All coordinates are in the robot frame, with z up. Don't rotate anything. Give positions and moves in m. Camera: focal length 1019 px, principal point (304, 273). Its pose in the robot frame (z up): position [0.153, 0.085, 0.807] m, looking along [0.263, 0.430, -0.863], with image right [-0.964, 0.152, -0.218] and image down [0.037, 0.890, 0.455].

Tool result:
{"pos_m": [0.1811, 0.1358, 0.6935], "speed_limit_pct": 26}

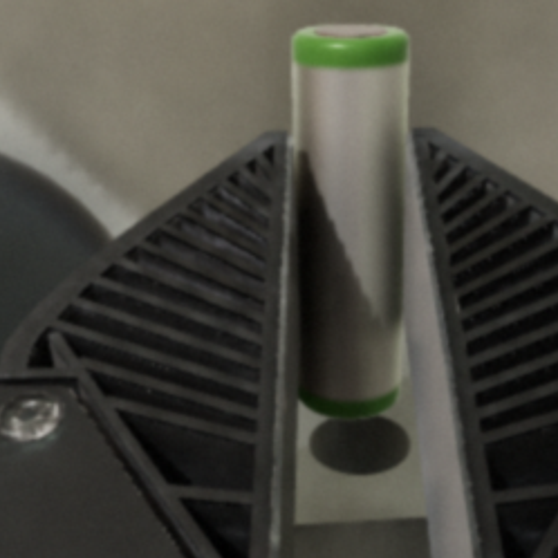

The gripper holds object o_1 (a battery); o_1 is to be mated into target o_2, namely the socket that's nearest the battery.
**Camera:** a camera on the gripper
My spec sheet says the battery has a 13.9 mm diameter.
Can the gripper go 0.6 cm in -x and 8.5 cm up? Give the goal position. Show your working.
Now at [0.1811, 0.1358, 0.6935]
Move by [-0.0060, 0.0000, 0.0850]
x: 0.1811 - 0.0060 = 0.1751
y: 0.1358 + 0.0000 = 0.1358
z: 0.6935 + 0.0850 = 0.7785
Final answer: [0.1751, 0.1358, 0.7785]
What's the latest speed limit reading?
26%
